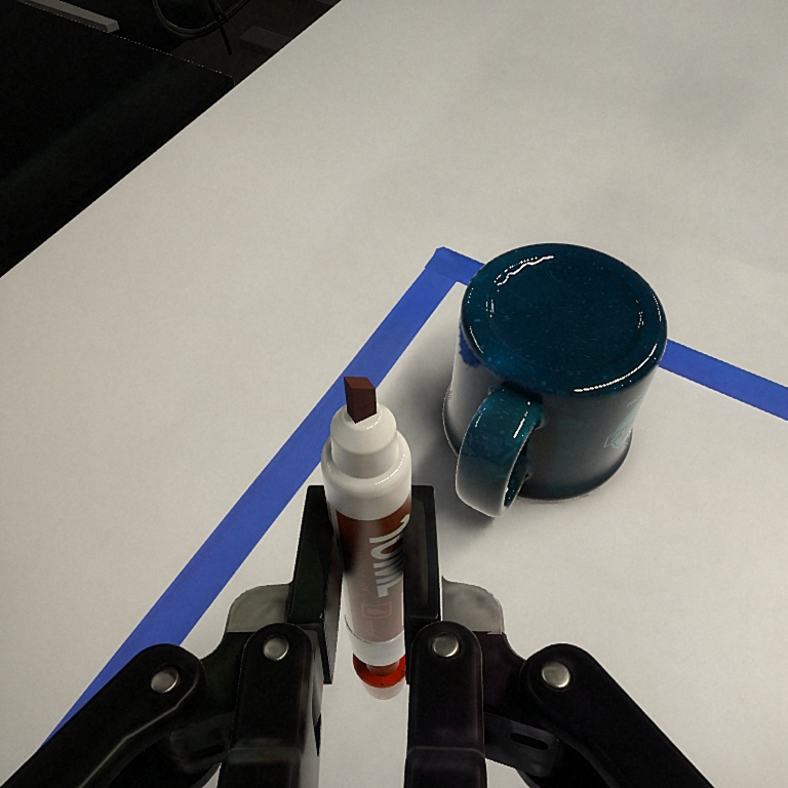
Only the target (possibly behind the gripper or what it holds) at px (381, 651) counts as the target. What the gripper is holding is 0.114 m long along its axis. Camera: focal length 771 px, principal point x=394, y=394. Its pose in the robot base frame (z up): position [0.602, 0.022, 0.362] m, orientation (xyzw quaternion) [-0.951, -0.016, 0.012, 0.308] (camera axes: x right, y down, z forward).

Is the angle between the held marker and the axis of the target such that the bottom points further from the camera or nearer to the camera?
Nearer
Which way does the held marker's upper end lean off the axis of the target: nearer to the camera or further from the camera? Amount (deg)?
Further, 3°
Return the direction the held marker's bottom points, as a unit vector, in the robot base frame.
[0.00, -0.05, -1.00]
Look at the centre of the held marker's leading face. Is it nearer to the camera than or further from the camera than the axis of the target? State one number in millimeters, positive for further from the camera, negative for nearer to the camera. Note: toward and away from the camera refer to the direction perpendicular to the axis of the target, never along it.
-3
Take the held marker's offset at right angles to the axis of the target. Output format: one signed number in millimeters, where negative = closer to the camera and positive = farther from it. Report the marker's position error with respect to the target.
-3
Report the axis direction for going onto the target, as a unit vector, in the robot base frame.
[0.00, 0.00, -1.00]
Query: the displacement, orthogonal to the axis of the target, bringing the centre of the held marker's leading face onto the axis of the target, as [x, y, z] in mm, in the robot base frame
[-0.2, 2.9, 0.0]
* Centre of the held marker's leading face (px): x=379, y=634
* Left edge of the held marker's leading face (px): x=348, y=637
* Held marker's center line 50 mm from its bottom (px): x=373, y=553
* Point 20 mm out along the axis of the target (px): x=380, y=629
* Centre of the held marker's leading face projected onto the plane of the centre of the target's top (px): x=382, y=661
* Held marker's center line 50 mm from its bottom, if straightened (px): x=373, y=562
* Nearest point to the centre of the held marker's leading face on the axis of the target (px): x=379, y=624
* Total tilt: 3°
